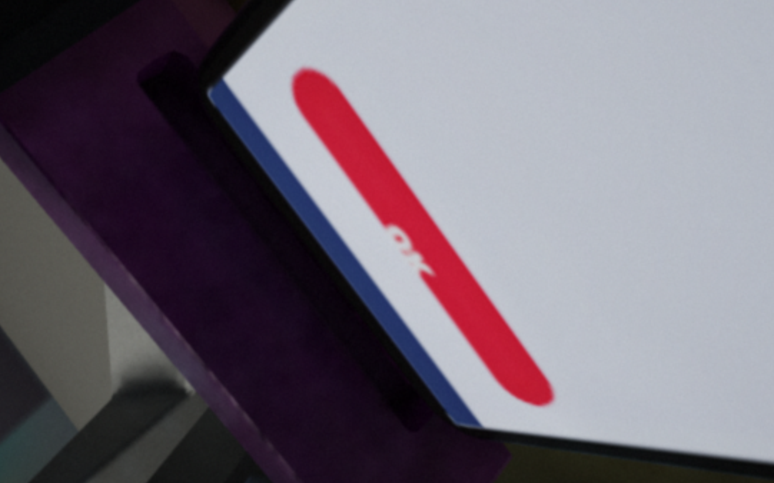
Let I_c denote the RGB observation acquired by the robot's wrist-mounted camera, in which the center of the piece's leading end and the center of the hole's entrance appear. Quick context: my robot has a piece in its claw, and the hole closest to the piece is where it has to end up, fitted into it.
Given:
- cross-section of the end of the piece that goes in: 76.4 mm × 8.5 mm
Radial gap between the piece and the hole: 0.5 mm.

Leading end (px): (335, 256)
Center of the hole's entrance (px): (300, 249)
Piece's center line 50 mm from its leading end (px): (572, 187)
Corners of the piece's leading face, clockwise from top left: (195, 108), (231, 84), (458, 387), (433, 420)
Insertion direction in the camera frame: [-0.43, 0.14, 0.89]
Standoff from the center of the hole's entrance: 1.2 mm
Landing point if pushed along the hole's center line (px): (332, 257)
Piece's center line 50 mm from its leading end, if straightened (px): (548, 222)

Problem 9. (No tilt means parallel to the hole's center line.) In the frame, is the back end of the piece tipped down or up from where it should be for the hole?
up

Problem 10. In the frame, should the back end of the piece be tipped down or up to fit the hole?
down

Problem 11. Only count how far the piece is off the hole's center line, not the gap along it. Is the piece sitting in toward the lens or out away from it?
out

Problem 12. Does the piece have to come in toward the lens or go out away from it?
in

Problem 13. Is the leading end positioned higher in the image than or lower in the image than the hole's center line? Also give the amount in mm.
Lower, 2.3 mm

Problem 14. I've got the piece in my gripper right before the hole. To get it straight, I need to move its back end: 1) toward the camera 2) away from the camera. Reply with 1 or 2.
1

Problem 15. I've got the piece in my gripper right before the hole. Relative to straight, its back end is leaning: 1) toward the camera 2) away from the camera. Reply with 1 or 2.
2
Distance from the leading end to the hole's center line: 6.0 mm
